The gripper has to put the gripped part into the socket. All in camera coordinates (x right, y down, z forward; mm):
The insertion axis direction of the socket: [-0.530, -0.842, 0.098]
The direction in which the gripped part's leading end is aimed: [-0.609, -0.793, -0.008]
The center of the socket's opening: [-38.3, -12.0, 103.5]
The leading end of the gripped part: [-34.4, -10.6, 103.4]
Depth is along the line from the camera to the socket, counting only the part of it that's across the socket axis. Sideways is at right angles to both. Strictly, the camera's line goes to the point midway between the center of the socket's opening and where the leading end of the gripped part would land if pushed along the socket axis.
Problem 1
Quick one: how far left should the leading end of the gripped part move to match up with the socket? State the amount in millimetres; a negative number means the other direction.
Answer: 2.5

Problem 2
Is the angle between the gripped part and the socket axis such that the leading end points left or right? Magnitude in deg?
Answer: left, 6.6°

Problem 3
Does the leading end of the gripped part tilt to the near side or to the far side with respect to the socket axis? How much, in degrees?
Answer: near side, 4.7°
